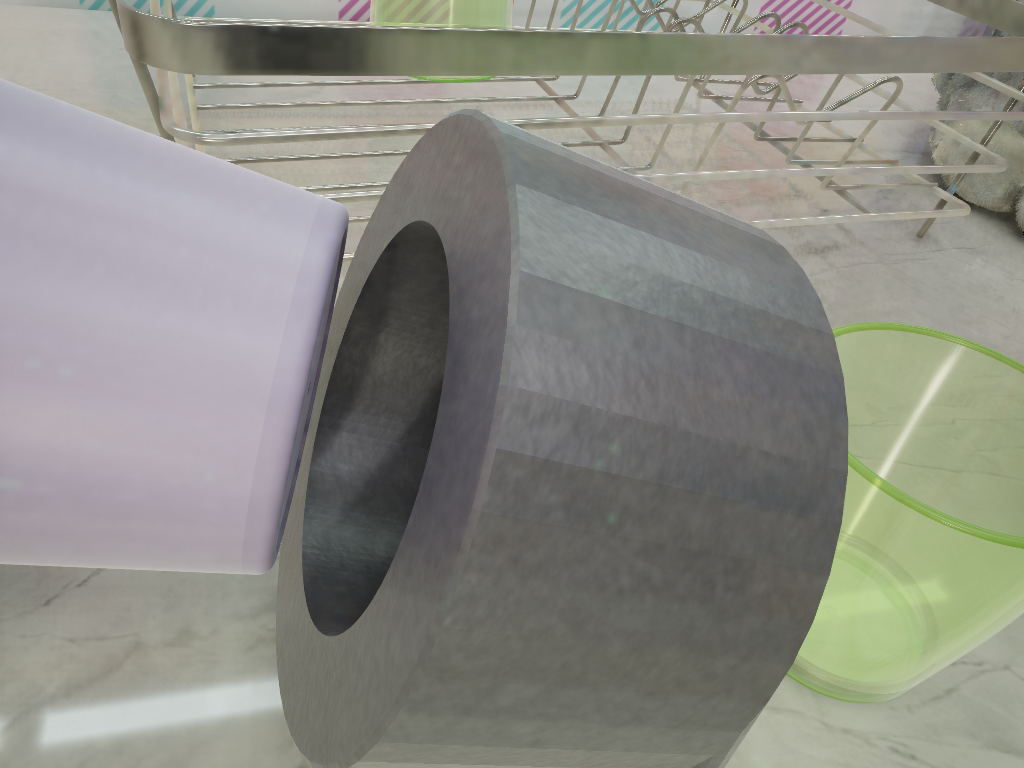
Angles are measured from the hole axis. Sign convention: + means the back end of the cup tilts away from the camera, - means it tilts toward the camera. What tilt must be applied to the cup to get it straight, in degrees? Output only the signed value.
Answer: -12.6
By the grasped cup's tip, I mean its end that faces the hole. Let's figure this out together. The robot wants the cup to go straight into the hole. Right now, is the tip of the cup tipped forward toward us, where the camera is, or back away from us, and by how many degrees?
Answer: Forward toward us, 12.6 degrees.
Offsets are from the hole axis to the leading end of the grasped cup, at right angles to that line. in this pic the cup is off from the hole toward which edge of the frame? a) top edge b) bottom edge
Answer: a
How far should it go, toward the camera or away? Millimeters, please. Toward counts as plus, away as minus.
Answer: +2.9 mm
